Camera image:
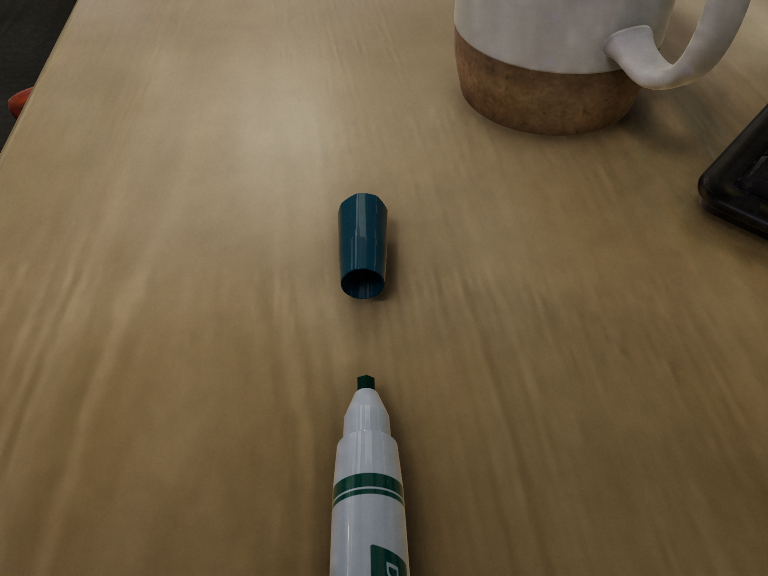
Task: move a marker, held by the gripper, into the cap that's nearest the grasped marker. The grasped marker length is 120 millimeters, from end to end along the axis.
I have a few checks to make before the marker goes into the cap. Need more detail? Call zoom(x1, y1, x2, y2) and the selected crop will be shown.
zoom(240, 210, 540, 510)
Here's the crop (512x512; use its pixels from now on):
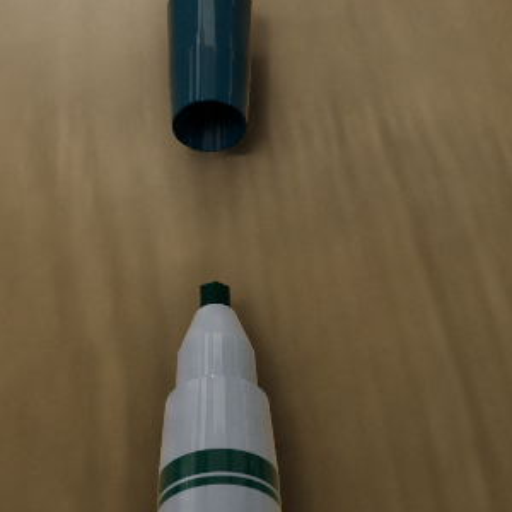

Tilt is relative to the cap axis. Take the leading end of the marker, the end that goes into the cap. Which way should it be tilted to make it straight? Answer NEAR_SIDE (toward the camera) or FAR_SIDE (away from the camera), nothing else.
NEAR_SIDE

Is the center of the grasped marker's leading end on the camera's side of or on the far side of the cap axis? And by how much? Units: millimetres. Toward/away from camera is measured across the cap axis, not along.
3.1 mm to the far side

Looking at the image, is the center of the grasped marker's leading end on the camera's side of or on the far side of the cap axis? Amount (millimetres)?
3.1 mm to the far side

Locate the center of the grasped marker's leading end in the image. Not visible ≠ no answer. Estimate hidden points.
[211, 282]

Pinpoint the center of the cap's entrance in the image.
[209, 126]

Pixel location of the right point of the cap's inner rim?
[244, 126]

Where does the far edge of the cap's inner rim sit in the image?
[209, 150]

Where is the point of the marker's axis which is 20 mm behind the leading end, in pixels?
[213, 383]

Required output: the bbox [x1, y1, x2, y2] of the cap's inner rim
[174, 100, 244, 150]

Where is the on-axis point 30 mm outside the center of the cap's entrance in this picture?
[209, 254]

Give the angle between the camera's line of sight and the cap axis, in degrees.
45

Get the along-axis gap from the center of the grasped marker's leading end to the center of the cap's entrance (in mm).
33.6

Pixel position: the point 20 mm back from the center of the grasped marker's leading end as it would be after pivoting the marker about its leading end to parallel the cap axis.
[211, 386]

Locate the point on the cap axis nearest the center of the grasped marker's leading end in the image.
[209, 271]
